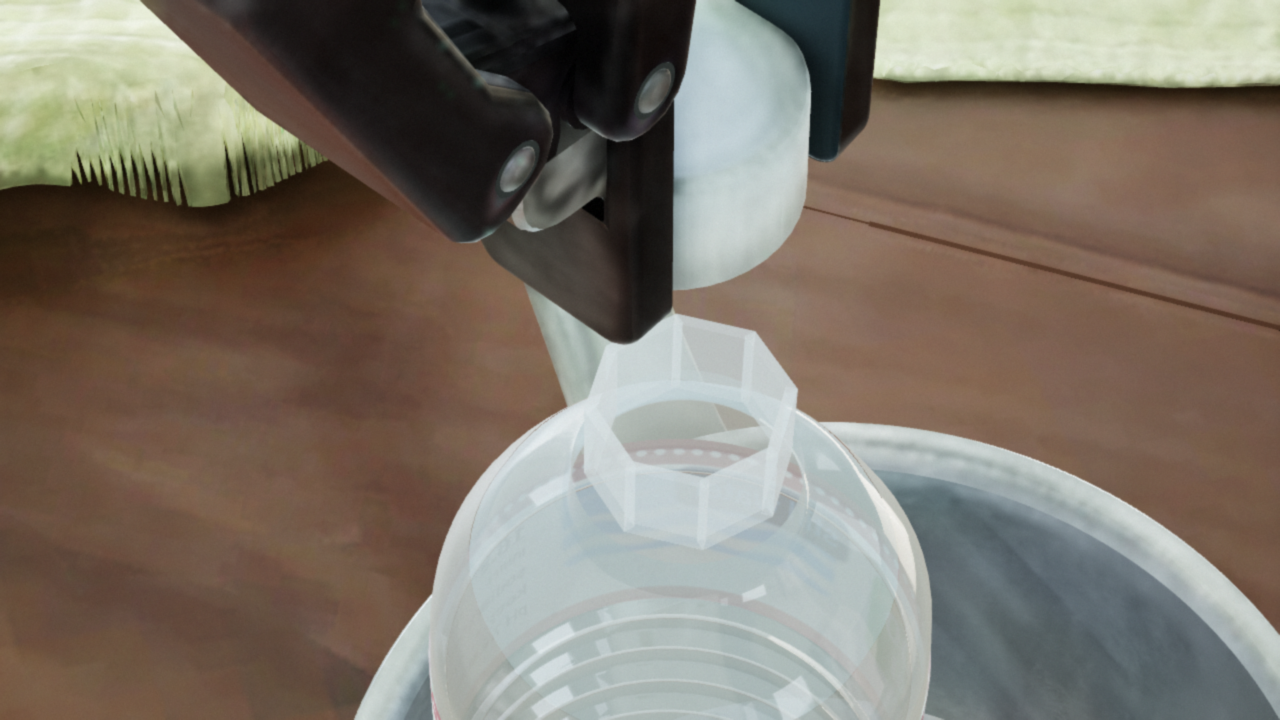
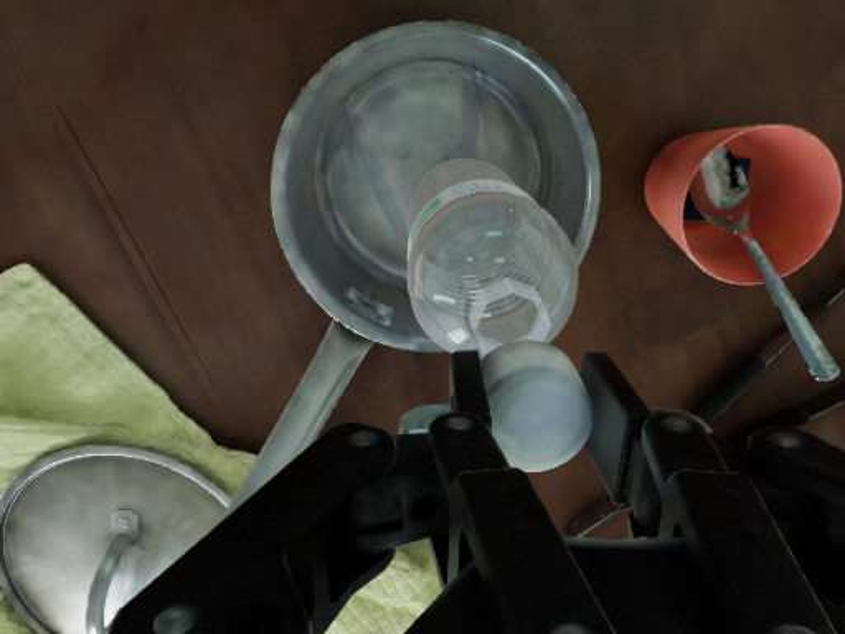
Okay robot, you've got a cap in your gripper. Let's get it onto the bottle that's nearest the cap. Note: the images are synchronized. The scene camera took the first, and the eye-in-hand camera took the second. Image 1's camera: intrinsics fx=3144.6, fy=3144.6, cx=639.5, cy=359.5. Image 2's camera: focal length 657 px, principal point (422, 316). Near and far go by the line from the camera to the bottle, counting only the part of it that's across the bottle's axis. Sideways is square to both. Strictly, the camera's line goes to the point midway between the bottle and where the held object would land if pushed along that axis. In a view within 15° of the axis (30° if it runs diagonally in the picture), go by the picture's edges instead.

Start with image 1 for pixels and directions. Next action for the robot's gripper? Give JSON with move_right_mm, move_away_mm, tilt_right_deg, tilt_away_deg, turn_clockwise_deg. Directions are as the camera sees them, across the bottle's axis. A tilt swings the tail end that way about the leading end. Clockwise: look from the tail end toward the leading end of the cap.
{"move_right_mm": 3.6, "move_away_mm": -4.7, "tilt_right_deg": 0, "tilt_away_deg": 0, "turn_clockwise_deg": 0}
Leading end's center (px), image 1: (667, 181)
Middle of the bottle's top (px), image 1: (690, 399)
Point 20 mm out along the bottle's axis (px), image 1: (695, 293)
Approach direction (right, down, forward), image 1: [-0.01, 0.59, 0.81]
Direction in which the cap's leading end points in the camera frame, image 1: [-0.01, 0.59, 0.81]
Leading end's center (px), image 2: (523, 391)
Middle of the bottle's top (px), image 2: (511, 327)
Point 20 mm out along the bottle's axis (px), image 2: (522, 352)
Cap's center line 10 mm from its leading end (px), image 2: (529, 409)
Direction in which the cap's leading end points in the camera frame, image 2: [-0.02, -0.34, 0.94]
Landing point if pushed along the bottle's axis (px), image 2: (505, 344)
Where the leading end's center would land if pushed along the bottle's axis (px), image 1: (661, 364)
